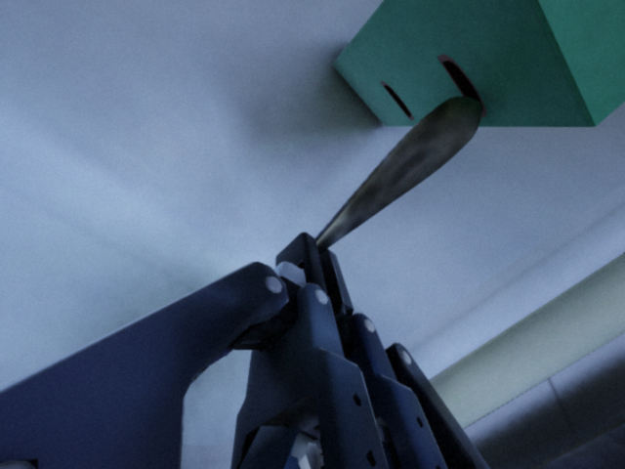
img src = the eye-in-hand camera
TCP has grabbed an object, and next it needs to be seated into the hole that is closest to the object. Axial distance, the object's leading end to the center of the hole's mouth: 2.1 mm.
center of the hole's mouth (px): [465, 87]
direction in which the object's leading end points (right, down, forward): [0.71, -0.64, -0.30]
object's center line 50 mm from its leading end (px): [375, 194]
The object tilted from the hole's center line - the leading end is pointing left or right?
right
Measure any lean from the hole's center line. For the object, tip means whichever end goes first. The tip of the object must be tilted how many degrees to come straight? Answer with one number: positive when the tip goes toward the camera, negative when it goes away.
-4°
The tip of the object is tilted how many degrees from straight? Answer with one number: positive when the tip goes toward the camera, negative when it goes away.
+4°
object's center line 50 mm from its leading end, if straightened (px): [382, 201]
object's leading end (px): [479, 103]
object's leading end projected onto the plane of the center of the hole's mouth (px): [484, 98]
